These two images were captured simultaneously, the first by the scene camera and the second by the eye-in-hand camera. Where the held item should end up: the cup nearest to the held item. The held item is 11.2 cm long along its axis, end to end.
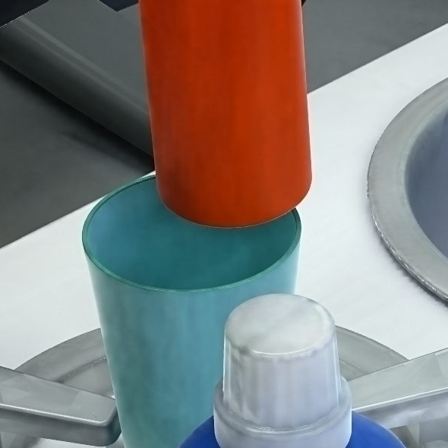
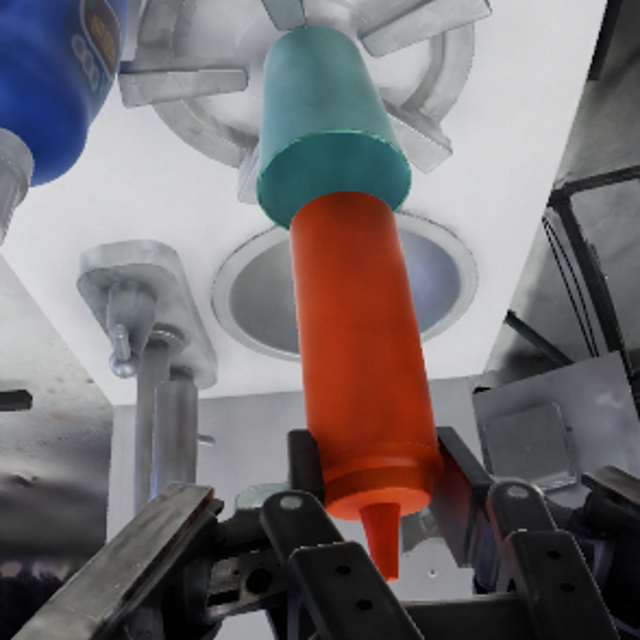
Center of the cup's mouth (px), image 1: (191, 228)
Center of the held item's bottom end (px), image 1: (234, 185)
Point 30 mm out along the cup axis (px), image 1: (185, 113)
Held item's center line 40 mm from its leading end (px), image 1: (222, 31)
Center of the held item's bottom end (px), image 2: (342, 227)
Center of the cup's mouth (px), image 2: (334, 188)
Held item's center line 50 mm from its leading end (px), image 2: (362, 360)
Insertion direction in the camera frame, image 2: [-0.02, -0.89, 0.46]
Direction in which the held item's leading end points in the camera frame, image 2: [-0.02, -0.87, 0.49]
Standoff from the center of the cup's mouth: 4 mm
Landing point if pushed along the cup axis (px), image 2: (341, 218)
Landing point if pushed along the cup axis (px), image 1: (235, 199)
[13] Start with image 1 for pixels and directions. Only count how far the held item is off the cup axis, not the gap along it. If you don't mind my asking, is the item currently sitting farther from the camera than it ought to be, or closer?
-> farther
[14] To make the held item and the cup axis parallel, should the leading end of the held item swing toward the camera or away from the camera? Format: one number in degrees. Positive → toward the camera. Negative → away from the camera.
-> 1
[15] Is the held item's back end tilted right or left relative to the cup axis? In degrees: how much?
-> Left, 2°
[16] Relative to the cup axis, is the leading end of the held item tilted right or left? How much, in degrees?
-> Right, 2°
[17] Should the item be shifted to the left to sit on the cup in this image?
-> Yes
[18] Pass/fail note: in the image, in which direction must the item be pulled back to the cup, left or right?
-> Left
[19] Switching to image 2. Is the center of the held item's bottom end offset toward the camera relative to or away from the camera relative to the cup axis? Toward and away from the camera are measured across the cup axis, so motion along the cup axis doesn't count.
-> Away
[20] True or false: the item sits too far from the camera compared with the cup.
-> True
